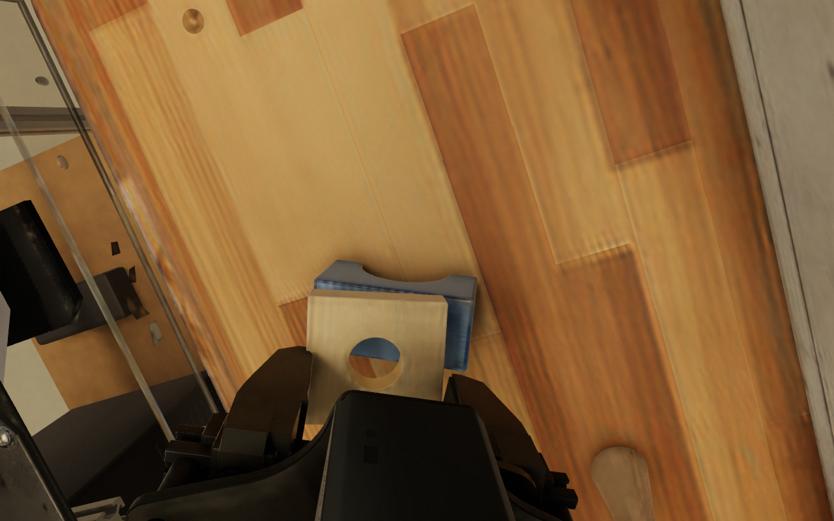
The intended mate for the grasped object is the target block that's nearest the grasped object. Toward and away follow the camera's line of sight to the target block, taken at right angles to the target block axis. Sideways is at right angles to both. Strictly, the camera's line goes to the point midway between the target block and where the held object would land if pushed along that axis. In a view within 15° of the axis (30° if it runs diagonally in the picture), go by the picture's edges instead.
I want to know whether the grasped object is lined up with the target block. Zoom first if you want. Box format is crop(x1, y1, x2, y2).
crop(210, 181, 550, 521)
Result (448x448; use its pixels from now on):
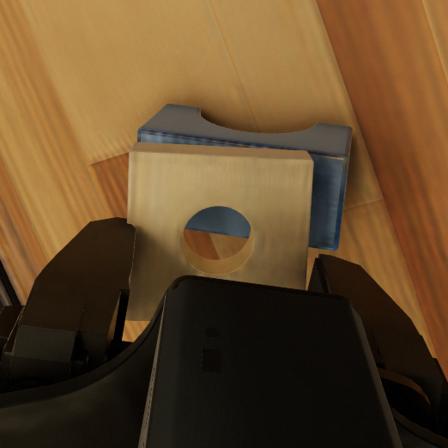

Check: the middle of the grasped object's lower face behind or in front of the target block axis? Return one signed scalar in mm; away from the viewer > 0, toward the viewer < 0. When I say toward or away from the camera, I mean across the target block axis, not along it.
+0.4

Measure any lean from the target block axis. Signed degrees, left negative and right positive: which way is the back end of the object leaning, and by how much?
+10°

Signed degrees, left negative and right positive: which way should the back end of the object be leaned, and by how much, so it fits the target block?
-10°

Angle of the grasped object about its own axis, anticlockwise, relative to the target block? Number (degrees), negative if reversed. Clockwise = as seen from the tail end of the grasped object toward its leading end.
+1

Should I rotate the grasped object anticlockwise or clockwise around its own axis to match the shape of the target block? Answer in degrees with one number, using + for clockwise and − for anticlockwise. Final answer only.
+1

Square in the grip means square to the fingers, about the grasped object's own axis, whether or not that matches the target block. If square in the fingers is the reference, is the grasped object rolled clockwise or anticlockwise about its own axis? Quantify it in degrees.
anticlockwise, 7°

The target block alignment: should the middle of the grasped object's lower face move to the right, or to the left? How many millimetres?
right, 0.2 mm

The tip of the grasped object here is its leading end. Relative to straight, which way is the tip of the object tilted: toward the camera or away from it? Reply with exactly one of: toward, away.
away

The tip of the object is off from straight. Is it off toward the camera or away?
away

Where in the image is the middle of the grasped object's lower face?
(218, 225)

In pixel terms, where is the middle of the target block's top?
(237, 190)

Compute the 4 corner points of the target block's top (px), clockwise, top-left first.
(135, 127), (350, 155), (338, 253), (133, 223)

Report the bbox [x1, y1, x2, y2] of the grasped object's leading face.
[127, 141, 309, 305]

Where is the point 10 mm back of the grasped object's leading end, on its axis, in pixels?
(219, 239)

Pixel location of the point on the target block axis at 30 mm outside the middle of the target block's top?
(212, 237)

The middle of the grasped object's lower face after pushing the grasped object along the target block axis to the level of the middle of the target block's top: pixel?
(236, 191)

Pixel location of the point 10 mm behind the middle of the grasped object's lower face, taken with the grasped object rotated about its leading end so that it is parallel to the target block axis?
(208, 243)
